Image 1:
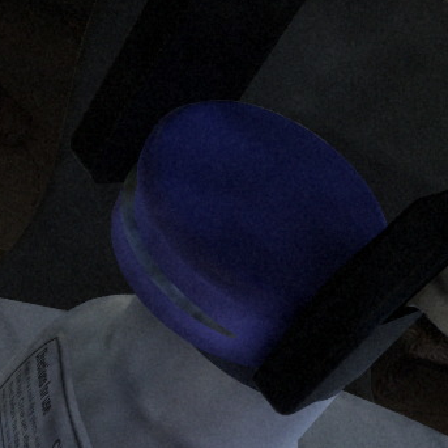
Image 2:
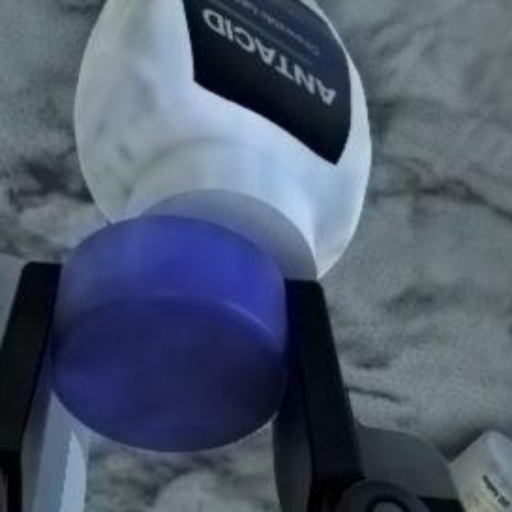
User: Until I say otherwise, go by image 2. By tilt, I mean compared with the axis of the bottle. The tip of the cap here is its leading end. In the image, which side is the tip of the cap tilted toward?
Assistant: Left
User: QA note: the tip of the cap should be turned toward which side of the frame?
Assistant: Right
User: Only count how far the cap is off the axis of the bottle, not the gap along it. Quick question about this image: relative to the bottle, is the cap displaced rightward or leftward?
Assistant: It's displaced leftward.
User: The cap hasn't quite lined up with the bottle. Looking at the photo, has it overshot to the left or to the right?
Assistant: It has overshot to the left.
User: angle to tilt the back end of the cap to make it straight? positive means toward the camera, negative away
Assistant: +9.8°
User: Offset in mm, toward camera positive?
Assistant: -2 mm
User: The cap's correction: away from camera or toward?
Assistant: Toward the camera.
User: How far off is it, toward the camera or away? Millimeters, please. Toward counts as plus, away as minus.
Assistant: -2 mm
